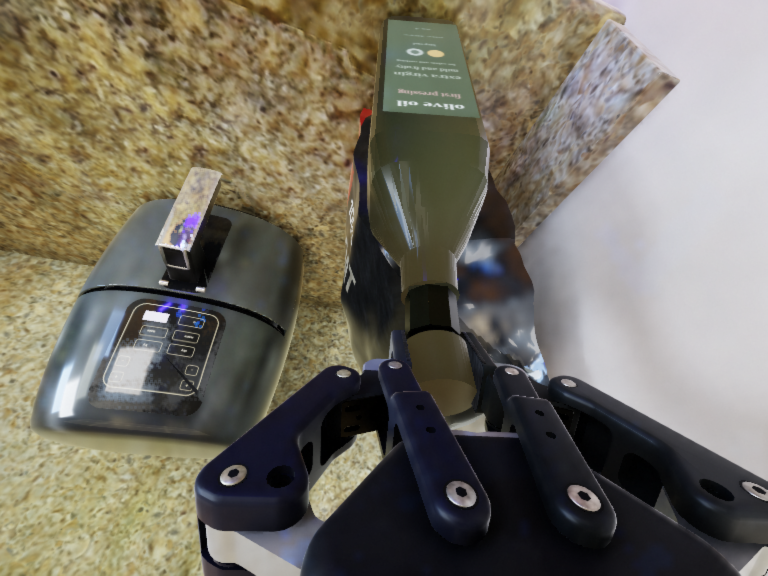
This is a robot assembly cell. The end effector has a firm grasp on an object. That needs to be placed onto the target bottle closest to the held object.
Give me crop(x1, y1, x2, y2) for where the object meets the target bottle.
crop(370, 310, 500, 440)
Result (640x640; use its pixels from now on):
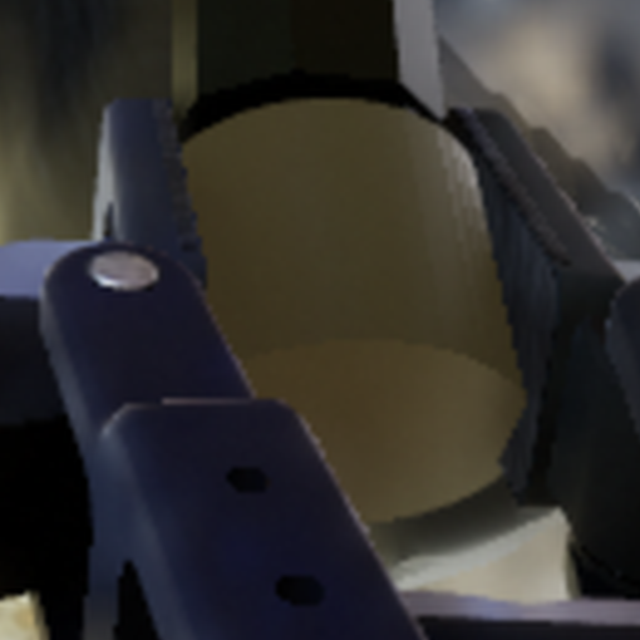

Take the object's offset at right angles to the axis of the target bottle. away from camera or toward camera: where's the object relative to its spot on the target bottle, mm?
away from camera, 4.0 mm

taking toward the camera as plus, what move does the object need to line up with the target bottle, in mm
+4.0 mm

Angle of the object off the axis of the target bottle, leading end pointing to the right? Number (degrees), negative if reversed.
-3

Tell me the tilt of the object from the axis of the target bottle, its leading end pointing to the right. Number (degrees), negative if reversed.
-3

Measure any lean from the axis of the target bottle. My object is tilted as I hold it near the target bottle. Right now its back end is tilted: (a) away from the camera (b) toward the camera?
b

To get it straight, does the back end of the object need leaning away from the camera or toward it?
Away from the camera

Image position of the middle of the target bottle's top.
[307, 133]

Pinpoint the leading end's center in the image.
[311, 199]

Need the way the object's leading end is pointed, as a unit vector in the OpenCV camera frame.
[0.00, -0.68, 0.73]

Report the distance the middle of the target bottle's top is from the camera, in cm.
16.1 cm

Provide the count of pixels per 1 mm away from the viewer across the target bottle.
4.4

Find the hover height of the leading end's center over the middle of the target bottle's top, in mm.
5.2

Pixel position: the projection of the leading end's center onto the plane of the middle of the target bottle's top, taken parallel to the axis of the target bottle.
[308, 150]
